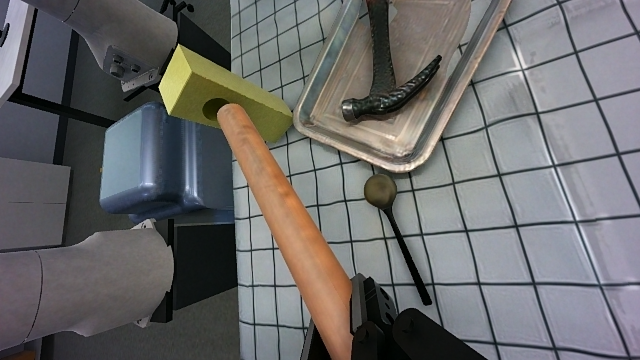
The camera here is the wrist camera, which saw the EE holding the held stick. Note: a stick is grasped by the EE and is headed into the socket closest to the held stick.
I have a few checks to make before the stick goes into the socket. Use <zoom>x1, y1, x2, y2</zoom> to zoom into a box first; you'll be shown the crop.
<zoom>140, 50, 310, 220</zoom>
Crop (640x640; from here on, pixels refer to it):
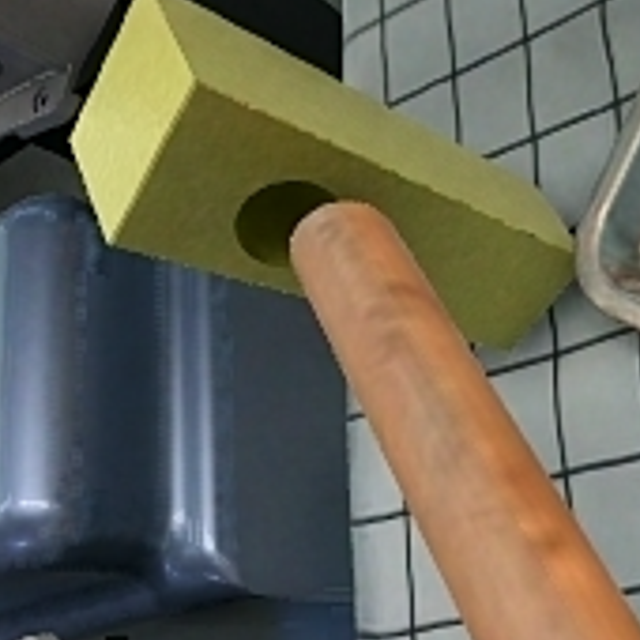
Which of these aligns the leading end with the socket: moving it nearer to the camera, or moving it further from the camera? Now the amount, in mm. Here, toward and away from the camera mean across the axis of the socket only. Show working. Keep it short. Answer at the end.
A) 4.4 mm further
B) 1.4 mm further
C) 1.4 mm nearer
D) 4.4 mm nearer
Leading end at x=345, y=247, socket at x=292, y=226
Gap along the axis ≈ 19.0 mm
Pushed straight in, it lands at x=320, y=201
Its miss has a component of 13.8 px nearer to the camera
Scale that way ≈ 3.11 px/mm
Offset = 13.8 / 3.11 = 4.4 mm
Answer: A
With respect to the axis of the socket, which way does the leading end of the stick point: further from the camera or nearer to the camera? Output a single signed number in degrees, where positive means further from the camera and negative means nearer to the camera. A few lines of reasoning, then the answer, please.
If it were straight, the stick would be seen about 43° from end-on
It's seen about 34° from end-on
Its back end leans 43 - 34 = 9° nearer to the camera, so its leading end points further from the camera
Answer: 9
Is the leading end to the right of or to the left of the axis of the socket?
Right
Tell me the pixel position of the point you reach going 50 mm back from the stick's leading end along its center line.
x=409, y=364
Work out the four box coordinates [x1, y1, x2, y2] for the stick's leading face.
[288, 199, 397, 292]
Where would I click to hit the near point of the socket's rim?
x=269, y=184
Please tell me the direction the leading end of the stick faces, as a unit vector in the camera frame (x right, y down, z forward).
[-0.51, -0.69, 0.51]
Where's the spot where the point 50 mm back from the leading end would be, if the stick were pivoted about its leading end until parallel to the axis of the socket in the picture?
x=418, y=386
